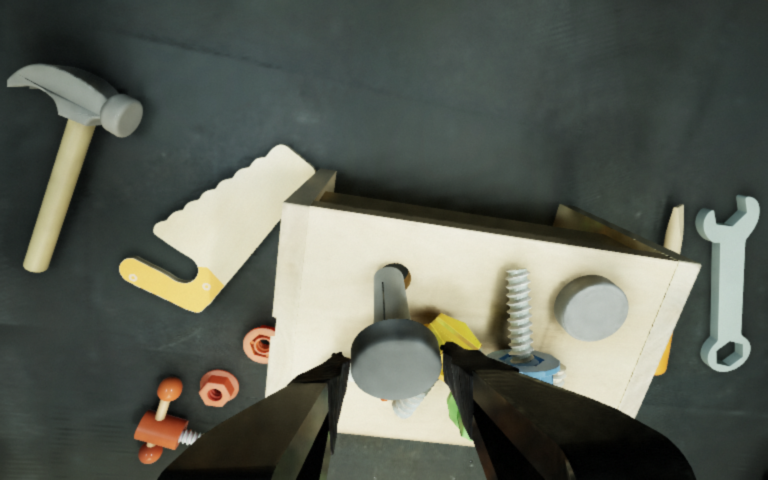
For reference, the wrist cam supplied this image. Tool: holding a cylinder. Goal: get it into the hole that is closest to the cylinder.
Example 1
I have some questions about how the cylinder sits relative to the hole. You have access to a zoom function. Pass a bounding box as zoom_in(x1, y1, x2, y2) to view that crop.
zoom_in(320, 210, 470, 360)
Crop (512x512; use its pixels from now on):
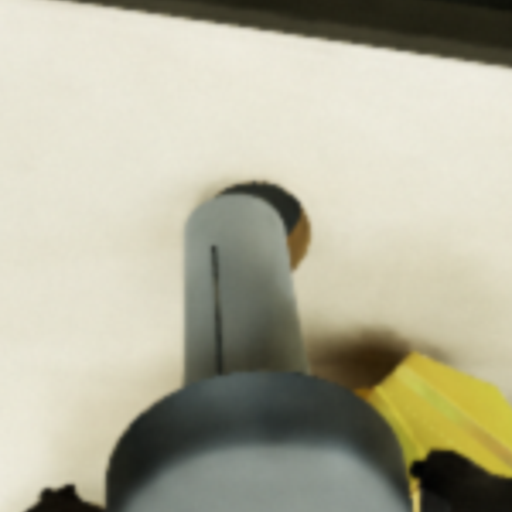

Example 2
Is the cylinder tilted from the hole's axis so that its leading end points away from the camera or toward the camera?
toward

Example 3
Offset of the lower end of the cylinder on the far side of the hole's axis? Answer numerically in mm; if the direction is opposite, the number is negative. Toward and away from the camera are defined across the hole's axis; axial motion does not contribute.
-2.6

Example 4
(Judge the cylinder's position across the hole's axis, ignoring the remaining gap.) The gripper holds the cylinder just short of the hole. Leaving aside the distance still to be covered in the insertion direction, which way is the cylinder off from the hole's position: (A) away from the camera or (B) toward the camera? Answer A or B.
B

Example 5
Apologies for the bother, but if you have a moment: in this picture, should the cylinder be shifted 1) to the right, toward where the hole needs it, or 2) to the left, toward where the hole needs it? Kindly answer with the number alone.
1
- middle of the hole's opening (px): x=253, y=234
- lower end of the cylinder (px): x=233, y=233
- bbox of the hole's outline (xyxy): [196, 181, 310, 286]
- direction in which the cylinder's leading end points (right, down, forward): [-0.04, -0.52, 0.86]
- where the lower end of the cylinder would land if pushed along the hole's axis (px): x=231, y=221
